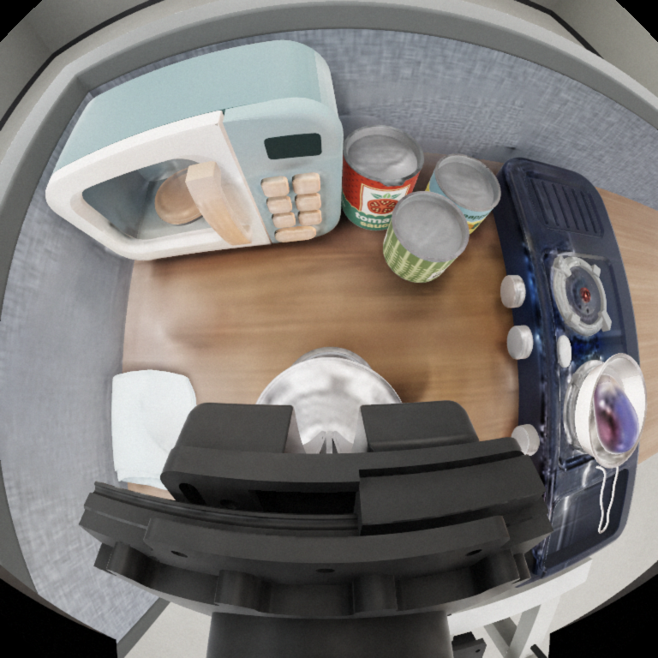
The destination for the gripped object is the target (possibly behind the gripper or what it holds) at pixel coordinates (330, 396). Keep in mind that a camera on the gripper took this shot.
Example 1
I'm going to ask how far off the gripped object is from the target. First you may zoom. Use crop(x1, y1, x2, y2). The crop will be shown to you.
crop(230, 260, 500, 530)
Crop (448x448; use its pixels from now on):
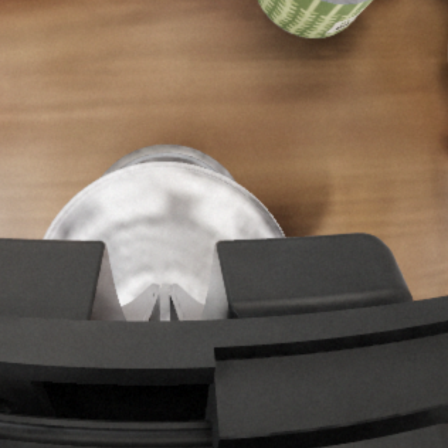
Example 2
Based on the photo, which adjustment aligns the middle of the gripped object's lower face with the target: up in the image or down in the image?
up
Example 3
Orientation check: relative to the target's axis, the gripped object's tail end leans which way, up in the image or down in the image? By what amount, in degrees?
down, 6°
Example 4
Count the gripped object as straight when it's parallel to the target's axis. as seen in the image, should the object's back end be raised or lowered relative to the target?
it should be raised.
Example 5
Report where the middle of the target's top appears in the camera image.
(166, 226)
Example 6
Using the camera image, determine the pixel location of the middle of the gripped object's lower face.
(166, 294)
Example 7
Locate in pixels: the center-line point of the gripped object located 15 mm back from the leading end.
(166, 307)
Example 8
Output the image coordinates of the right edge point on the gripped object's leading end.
(298, 290)
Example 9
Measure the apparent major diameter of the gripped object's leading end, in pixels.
261 px
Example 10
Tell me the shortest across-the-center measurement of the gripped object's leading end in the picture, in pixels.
246 px
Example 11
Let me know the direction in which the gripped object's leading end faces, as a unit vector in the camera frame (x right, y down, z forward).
[-0.01, 0.07, 1.00]
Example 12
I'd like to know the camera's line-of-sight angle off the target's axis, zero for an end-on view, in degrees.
3°
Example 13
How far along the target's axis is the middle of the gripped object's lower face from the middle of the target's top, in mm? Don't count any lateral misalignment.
Unclear when looking along the axis: roughly 9 to 30 mm. A side view would settle it.
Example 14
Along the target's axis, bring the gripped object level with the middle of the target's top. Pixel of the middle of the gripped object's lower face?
(167, 286)
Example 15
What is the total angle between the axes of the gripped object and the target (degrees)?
6°
